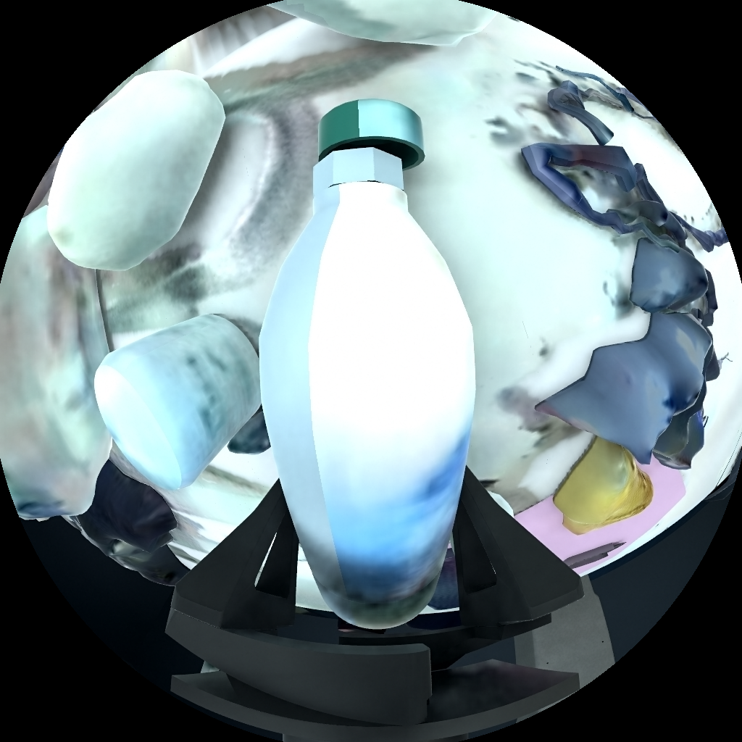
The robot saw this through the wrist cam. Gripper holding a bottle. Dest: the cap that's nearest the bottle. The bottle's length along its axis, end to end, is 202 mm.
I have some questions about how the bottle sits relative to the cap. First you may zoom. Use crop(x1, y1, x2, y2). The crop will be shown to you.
crop(150, 100, 610, 560)
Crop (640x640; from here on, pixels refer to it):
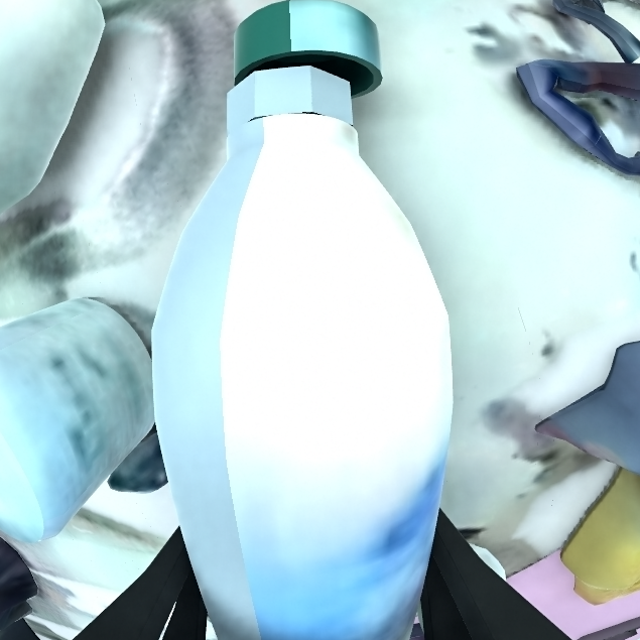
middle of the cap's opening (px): (308, 81)
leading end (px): (290, 95)
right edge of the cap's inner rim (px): (373, 82)
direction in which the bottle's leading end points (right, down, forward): [-0.04, -0.96, -0.28]
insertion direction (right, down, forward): [-0.04, -0.92, -0.39]
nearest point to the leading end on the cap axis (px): (309, 95)
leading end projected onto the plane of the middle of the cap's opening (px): (289, 81)
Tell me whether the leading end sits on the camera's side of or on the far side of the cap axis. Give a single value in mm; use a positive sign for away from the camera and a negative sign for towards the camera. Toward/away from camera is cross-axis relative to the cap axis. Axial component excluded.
-0.3
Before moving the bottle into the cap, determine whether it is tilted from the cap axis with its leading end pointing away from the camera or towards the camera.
away
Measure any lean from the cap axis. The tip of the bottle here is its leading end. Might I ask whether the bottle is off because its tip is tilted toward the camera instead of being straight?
No
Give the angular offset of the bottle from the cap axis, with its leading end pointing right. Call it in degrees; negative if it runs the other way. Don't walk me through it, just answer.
-0.1
